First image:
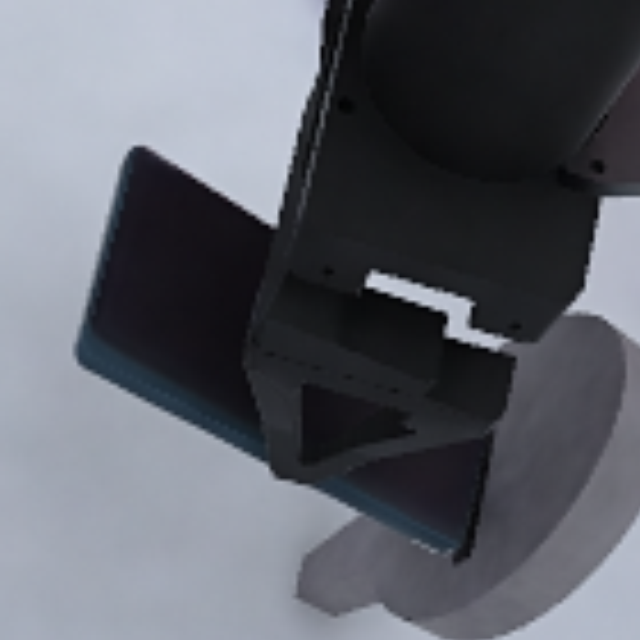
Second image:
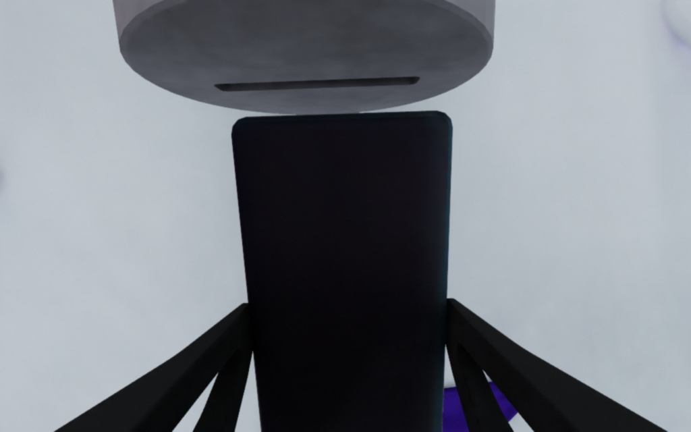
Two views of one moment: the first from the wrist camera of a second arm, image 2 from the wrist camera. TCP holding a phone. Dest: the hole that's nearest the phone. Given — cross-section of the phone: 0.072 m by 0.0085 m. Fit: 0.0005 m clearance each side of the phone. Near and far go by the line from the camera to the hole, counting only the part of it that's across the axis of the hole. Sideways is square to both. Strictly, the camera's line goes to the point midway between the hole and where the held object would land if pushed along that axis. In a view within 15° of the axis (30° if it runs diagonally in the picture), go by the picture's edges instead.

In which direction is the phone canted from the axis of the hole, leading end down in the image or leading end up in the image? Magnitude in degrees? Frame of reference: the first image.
up, 1 degree
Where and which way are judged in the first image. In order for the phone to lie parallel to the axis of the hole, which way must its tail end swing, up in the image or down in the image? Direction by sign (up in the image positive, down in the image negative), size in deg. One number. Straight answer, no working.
1
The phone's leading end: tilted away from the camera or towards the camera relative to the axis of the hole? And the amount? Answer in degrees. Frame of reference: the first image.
towards, 1 degree
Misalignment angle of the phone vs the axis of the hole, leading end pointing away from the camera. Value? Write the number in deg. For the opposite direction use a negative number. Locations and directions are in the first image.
-1
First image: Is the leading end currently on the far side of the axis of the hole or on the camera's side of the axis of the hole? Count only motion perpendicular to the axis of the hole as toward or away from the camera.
camera's side
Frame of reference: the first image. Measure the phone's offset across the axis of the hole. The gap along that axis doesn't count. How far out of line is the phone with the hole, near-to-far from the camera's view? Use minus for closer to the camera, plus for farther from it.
-14.2 mm
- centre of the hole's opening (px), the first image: (478, 474)
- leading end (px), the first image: (474, 465)
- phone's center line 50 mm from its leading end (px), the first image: (367, 403)
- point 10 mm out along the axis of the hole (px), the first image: (459, 462)
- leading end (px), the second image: (341, 114)
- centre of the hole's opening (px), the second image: (317, 84)
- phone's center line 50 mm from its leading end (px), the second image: (346, 260)
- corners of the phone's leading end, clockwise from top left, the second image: (233, 115), (449, 109), (440, 113), (242, 119)
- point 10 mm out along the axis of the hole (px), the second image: (318, 113)
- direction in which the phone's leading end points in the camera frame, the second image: [-0.03, -0.98, -0.18]
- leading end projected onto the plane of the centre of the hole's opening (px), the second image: (340, 72)
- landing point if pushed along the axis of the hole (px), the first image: (500, 480)
